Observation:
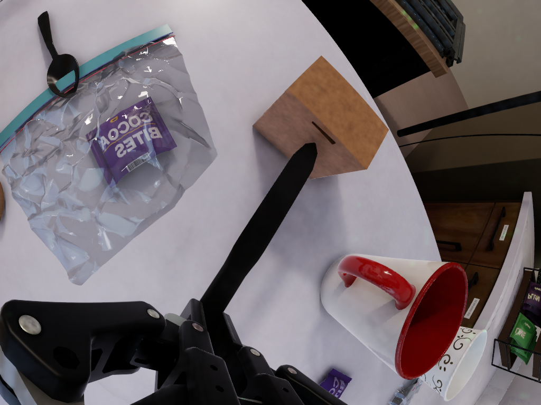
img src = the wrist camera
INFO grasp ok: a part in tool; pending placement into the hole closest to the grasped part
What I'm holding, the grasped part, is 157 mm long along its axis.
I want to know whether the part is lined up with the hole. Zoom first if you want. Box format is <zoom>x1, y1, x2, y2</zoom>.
<zoom>260, 100, 380, 220</zoom>
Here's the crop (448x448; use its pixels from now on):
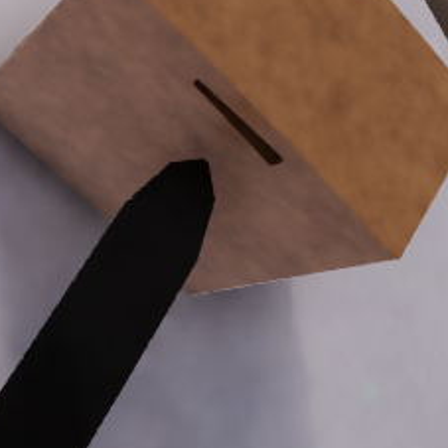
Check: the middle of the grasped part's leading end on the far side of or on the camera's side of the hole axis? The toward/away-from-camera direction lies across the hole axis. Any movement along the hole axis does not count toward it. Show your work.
Leading end at x=205, y=160, hole at x=235, y=123
Gap along the axis ≈ 3.1 mm
Pushed straight in, it lands at x=215, y=148
Its miss has a component of 31.9 px away from the camera
Scale that way ≈ 3.12 px/mm
Offset = 31.9 / 3.12 = 10.2 mm
So: far side
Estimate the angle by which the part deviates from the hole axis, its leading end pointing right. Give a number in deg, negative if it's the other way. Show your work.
Leading end at x=205, y=160
50 mm back along its center line: x=50, y=405
If it were straight, that would be at x=32, y=392
The difference has a component of 22.5 px right
At about 6.56 px/mm, that's 22.5 / 6.56 = 3.4 mm
Its back end leans asin(3.4 / 50) = 4° that way, so its leading end points left
So: -4
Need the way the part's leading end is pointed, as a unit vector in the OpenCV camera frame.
[0.53, -0.82, 0.20]
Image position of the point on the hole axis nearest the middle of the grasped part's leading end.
x=226, y=136
